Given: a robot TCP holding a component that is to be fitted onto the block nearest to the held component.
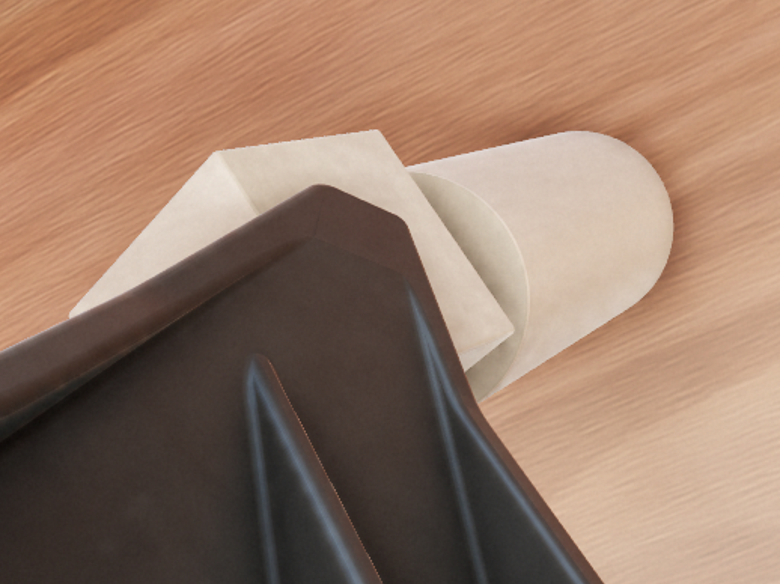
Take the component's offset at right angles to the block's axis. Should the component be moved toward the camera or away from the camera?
toward the camera
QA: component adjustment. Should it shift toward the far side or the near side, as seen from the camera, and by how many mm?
Near side, 2.7 mm
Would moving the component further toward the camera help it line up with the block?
Yes
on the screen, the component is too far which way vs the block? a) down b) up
b
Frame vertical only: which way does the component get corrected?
Toward the bottom
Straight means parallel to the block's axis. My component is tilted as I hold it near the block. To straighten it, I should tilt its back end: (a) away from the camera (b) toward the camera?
b
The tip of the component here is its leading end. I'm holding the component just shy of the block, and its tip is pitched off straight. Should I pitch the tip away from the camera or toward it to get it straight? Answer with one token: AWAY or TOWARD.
AWAY
